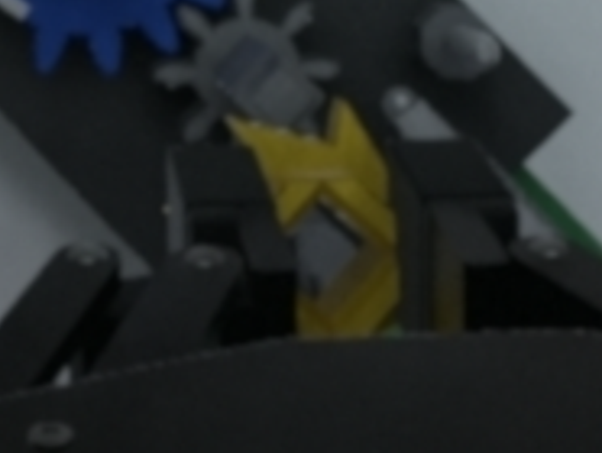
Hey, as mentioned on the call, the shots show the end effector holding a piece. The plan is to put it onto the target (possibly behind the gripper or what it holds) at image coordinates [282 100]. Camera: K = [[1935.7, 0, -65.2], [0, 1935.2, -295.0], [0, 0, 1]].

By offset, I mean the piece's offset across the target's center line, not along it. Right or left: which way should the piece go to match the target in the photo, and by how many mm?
Right, 1 mm

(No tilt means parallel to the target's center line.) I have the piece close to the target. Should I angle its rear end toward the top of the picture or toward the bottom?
Bottom

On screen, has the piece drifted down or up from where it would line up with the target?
Down
